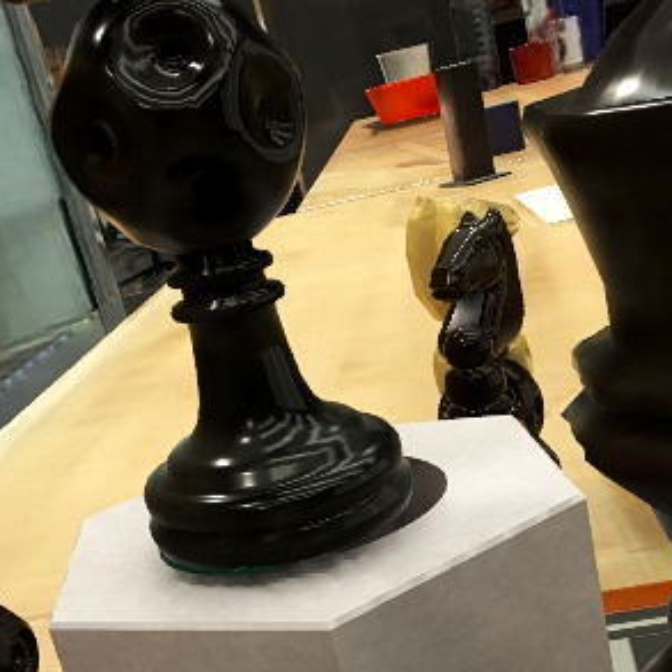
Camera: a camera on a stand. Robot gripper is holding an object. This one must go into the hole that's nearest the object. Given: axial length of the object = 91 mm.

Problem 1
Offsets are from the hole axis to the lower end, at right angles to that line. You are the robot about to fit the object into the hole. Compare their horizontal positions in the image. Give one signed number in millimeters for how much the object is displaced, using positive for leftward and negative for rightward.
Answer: +2.6 mm

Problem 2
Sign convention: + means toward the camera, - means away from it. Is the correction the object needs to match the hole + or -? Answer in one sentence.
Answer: The correction is -.
